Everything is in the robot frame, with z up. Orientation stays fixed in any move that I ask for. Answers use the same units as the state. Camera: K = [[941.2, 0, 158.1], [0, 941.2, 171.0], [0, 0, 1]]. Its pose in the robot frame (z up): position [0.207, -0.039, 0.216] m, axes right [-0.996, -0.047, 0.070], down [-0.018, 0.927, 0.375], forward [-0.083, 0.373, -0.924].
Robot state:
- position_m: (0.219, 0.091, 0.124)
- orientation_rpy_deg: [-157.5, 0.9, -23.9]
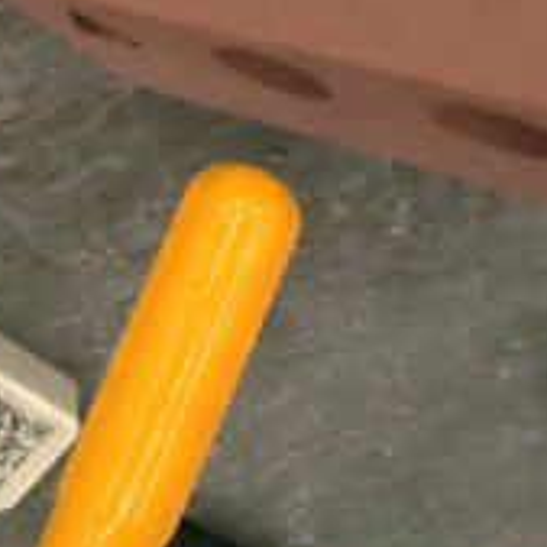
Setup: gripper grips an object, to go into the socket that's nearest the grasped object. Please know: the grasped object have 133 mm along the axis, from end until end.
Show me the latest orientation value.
[-157.5, 0.9, -23.9]
